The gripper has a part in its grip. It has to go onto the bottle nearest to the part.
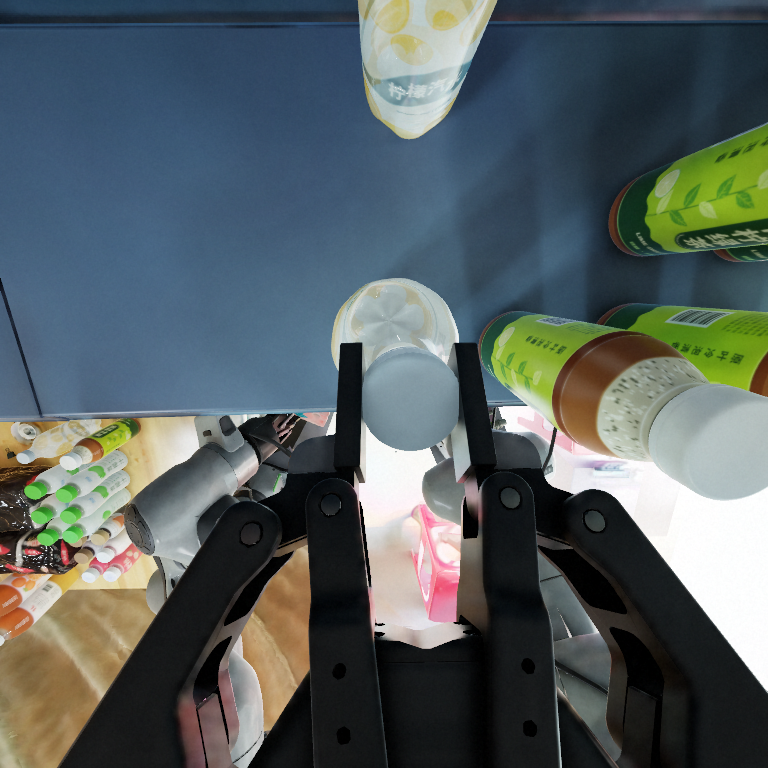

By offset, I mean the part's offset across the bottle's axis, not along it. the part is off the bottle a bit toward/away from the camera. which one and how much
away, 2.9 mm
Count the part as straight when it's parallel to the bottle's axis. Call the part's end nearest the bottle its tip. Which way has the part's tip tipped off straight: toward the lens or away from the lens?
Away from the lens, by 5°.
